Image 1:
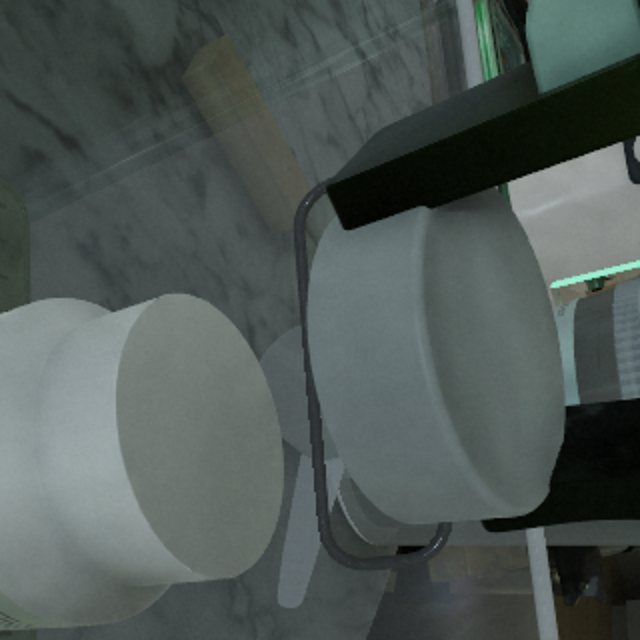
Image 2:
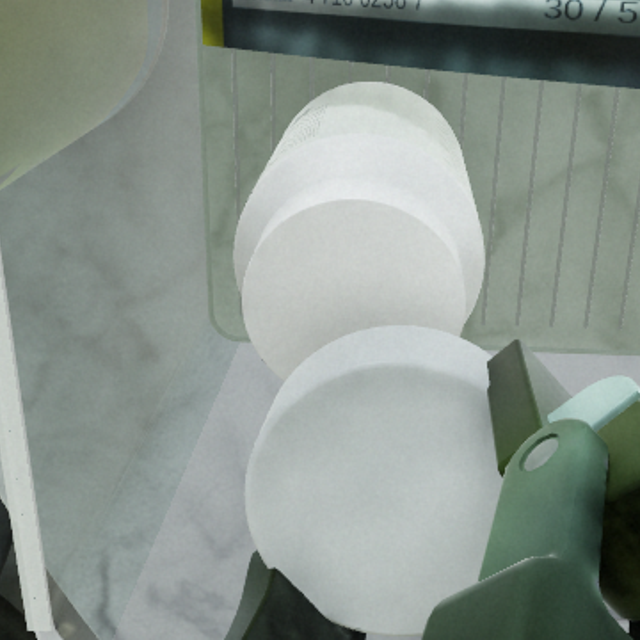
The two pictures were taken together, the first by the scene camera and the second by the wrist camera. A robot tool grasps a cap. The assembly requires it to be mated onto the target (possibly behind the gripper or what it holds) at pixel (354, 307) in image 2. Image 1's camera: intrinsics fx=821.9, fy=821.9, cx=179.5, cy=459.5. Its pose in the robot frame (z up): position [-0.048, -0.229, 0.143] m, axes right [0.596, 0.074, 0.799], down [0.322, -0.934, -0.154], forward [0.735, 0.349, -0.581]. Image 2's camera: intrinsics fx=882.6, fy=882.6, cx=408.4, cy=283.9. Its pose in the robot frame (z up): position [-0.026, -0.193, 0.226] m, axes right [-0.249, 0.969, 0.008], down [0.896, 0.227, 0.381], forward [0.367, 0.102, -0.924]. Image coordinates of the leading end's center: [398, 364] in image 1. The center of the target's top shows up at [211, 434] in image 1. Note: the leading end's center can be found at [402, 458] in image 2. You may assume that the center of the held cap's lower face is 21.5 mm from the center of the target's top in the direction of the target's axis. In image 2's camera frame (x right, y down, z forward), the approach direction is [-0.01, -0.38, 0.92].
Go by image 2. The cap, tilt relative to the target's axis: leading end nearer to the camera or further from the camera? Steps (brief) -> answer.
Leading end at [402, 458]
10 mm back along its center line: [399, 488]
If it were straight, that would be at [402, 494]
The difference has a component of 6.0 px nearer to the camera
At about 5.35 px/mm, that's 6.0 / 5.35 = 1.1 mm
Its rear end leans asin(1.1 / 10) = 6° that way, so its leading end points further from the camera
Answer: Further
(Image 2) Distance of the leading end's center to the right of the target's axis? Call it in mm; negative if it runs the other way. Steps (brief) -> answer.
Leading end at [402, 458], target at [354, 307]
Gap along the axis ≈ 21.5 mm
Pushed straight on, it lands at [401, 394]
Its miss has a component of 52.2 px to the right
Scale that way ≈ 5.4 px/mm
Offset = 52.2 / 5.4 = 9.7 mm
Answer: 9.7
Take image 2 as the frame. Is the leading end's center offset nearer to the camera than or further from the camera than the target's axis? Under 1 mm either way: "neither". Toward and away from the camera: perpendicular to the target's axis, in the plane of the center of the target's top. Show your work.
Image 2: leading end at [402, 458], target at [354, 307]
Image 1: leading end at [398, 364], target at [211, 434]
Let g be the gap along the axis, d the offset away from image 2's camera, and s the offset to the right in image 2
s ≈ 9.7 mm
In image 2 it looks 24.1 mm out along the axis: 0.41 g + 0.91 d - 0.07 s = 24.1
In image 1 it looks 28.6 mm out along the axis: 0.84 g + 0.52 d + 0.15 s = 28.6
Solving: g = 21.4 mm, d = 17.6 mm
Answer: Further
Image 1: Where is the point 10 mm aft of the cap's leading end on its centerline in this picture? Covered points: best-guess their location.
[464, 349]
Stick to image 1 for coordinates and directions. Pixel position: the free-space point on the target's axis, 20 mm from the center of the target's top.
[340, 407]
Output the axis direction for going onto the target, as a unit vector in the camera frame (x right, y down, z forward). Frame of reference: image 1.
[-0.80, 0.15, 0.58]
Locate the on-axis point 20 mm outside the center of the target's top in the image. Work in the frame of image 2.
[348, 358]
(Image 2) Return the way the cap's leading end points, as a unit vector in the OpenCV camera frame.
[0.03, -0.27, 0.96]
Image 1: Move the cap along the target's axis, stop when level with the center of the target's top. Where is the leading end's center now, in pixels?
[270, 393]
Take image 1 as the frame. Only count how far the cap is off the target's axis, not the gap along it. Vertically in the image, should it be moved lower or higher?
Lower
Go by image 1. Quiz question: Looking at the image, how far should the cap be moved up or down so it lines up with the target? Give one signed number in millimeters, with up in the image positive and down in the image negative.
-4.1 mm
